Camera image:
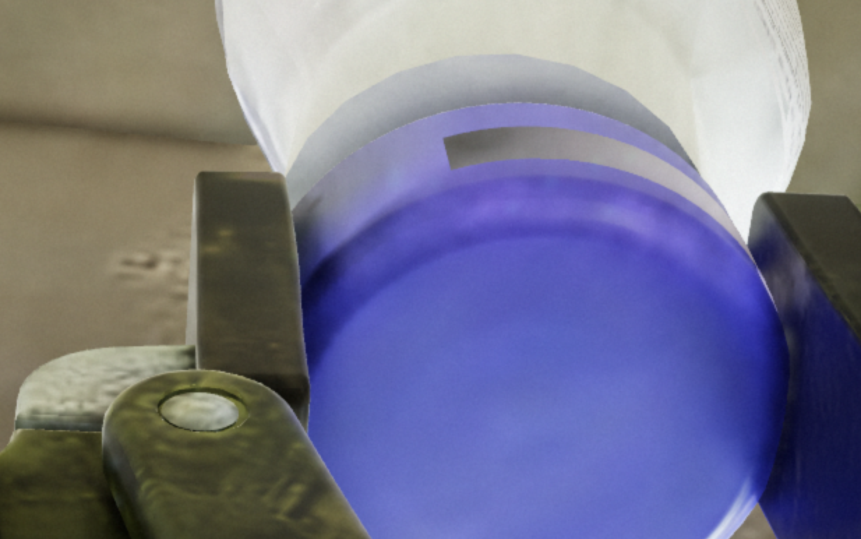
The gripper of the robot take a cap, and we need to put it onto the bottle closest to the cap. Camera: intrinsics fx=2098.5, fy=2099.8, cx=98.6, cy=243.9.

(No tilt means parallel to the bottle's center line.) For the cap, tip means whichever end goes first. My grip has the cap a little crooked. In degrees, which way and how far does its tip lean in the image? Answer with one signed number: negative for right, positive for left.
8.9°

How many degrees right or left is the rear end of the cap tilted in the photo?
8.9° right.

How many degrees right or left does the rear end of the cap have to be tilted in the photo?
8.9° left.

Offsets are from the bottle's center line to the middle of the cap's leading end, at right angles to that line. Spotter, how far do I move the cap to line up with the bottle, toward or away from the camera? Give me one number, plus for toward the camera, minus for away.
+3.0 mm

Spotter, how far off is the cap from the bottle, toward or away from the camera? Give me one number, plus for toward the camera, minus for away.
-3.0 mm

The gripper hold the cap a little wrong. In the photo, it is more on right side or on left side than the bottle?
Right side

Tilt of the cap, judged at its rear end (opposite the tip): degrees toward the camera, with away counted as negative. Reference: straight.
1.7°
